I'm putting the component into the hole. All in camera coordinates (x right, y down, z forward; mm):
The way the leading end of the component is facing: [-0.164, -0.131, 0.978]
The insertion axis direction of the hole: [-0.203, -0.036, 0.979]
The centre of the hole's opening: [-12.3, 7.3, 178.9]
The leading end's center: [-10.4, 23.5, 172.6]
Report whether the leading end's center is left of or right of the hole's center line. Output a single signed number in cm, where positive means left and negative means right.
-0.04
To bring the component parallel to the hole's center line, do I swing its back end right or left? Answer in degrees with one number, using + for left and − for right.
-2.2
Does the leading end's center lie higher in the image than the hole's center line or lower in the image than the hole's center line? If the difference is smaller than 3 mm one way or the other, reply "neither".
Lower
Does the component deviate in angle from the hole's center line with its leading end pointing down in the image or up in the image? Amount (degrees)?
Up, 5.4 degrees
